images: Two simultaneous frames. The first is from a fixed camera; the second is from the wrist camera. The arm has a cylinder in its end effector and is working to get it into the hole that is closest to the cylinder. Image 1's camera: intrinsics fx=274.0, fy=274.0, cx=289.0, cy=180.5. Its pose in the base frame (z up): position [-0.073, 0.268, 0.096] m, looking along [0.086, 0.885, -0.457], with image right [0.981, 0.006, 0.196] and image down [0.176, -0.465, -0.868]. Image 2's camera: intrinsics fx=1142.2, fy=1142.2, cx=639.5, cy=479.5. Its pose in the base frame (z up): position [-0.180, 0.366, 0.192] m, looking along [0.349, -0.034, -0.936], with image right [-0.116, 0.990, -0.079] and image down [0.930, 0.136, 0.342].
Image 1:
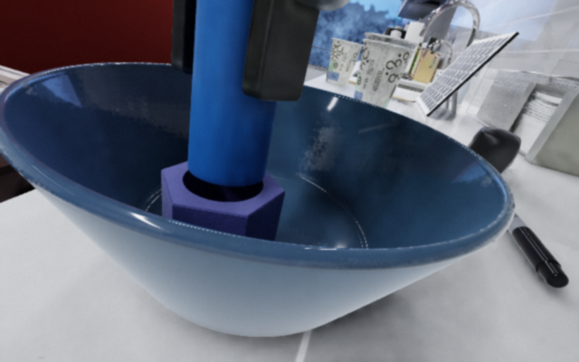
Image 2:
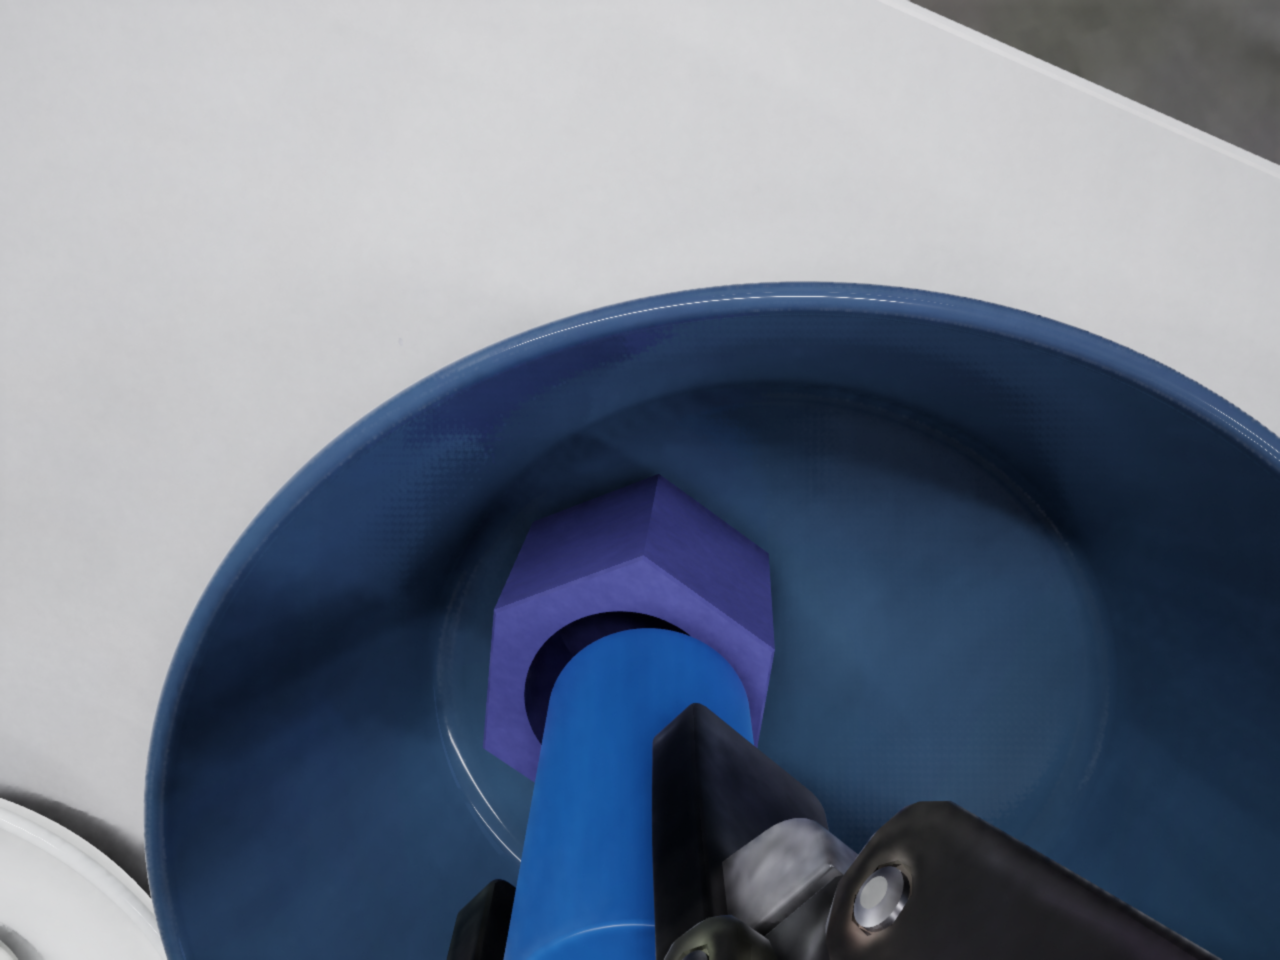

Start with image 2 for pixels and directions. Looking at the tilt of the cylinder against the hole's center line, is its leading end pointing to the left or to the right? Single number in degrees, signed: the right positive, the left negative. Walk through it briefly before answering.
Leading end at (648, 715)
30 mm back along its center line: (645, 848)
If it were straight, that would be at (631, 845)
The difference has a component of 14.5 px to the right
At about 8.08 px/mm, that's 14.5 / 8.08 = 1.8 mm
Its back end leans asin(1.8 / 30) = 3° that way, so its leading end points to the left
So: -3
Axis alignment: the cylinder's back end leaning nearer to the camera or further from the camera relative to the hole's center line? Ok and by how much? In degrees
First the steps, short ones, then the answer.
If it were straight, the cylinder would be seen about 32° from end-on
It's seen about 32° from end-on
Its back end leans 32 - 32 = 0°
So: 0 degrees
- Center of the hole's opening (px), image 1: (224, 180)
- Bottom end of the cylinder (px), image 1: (227, 169)
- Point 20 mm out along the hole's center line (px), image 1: (229, 131)
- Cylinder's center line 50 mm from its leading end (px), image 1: (244, 29)
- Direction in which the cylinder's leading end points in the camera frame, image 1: [-0.20, 0.89, 0.40]
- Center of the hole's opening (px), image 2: (624, 702)
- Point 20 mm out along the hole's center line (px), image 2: (610, 780)
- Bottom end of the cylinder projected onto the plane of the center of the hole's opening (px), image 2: (650, 706)
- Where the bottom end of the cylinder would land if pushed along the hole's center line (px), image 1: (226, 175)
